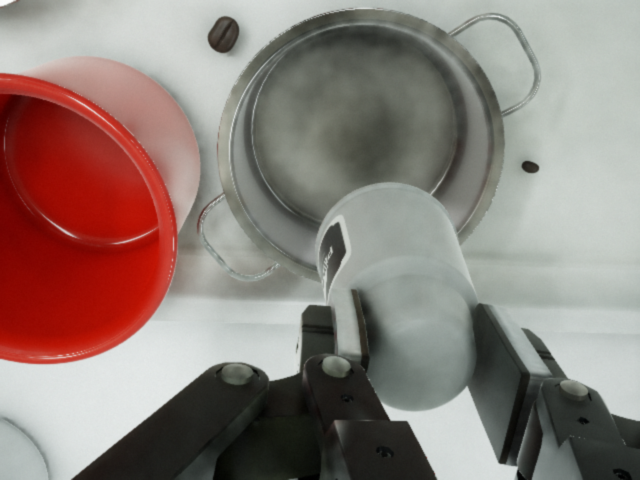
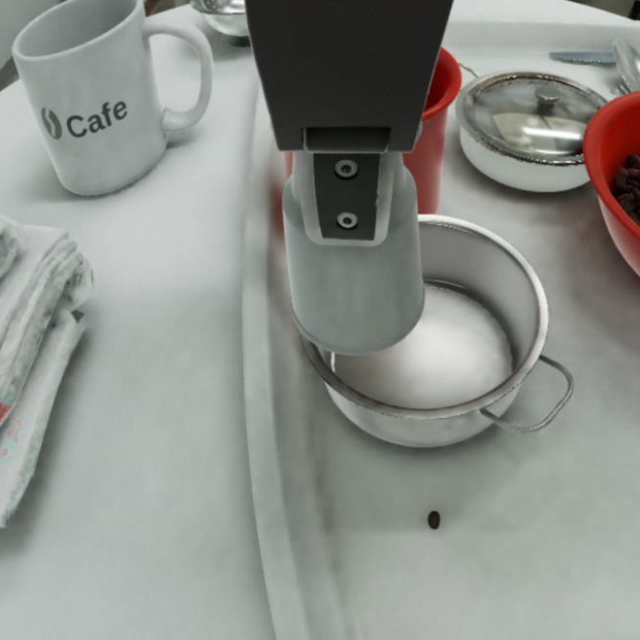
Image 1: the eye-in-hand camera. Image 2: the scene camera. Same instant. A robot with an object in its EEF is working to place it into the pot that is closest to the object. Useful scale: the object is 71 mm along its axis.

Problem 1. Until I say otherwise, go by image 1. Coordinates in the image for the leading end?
(386, 249)
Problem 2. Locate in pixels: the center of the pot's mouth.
(360, 159)
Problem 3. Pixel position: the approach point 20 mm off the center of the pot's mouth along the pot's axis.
(364, 176)
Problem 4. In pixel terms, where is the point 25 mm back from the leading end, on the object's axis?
(395, 282)
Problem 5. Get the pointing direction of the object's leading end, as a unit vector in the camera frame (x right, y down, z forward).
[-0.02, -0.38, 0.92]
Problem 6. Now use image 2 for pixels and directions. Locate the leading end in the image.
(357, 298)
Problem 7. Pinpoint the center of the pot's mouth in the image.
(422, 303)
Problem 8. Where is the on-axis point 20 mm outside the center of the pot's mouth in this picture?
(423, 269)
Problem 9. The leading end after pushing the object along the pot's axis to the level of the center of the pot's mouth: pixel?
(361, 331)
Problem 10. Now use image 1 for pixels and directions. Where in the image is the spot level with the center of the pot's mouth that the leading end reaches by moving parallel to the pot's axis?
(380, 227)
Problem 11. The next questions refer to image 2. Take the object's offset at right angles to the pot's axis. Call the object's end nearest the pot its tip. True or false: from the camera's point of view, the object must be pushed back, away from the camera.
True
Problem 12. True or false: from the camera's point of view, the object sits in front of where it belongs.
True
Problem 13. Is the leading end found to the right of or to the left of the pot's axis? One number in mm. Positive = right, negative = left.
-23.9
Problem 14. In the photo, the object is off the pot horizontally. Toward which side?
The left side
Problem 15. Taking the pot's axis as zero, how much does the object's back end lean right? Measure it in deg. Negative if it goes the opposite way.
0
